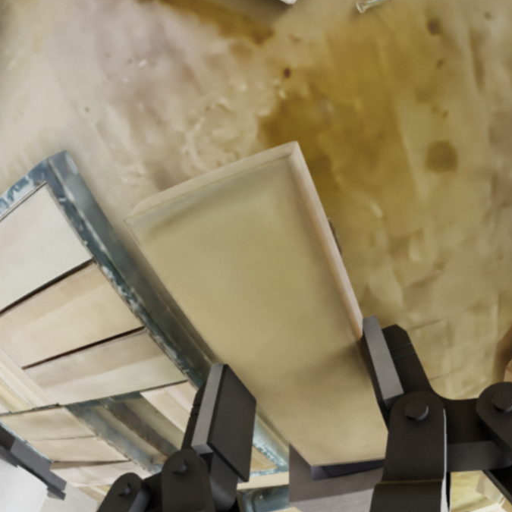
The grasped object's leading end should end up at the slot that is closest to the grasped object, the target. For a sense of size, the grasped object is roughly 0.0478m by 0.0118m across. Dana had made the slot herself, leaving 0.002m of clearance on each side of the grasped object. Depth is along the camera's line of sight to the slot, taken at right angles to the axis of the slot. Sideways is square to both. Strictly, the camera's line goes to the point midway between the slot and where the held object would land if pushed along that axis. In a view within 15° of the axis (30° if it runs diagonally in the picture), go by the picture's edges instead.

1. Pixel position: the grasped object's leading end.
(356, 452)
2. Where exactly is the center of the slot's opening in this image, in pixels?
(359, 458)
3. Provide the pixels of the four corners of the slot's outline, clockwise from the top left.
(310, 454), (407, 432), (413, 459), (311, 481)
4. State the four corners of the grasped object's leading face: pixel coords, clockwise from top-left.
(311, 446), (402, 434), (404, 455), (310, 466)
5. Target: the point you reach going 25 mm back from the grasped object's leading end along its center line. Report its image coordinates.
(342, 430)
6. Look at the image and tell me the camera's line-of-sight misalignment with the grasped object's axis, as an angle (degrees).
27.4
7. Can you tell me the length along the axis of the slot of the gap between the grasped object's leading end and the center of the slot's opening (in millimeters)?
3
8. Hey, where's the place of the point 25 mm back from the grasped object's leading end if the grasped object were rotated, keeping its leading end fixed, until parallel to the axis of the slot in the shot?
(342, 430)
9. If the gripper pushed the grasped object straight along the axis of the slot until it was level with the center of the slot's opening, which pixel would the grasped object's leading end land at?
(357, 454)
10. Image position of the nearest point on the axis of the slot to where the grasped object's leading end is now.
(358, 456)
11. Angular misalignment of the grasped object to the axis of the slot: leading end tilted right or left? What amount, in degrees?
0.7° left
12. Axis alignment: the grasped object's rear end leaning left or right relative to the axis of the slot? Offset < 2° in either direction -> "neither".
neither
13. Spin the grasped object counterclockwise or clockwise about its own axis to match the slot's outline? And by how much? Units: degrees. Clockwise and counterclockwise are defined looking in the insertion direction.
6.0° counterclockwise
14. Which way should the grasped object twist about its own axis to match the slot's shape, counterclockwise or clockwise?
counterclockwise
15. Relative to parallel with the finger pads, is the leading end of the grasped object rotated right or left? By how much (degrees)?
0.1° left
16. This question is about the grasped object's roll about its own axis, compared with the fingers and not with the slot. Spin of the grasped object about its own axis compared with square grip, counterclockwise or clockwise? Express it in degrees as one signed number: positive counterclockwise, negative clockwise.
-9.3
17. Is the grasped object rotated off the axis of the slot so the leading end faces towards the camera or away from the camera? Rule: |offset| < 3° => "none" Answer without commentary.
none
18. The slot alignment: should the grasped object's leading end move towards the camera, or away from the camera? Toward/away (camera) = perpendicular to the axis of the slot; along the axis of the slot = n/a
towards
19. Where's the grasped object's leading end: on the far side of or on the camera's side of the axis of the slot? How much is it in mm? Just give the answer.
3 mm to the far side
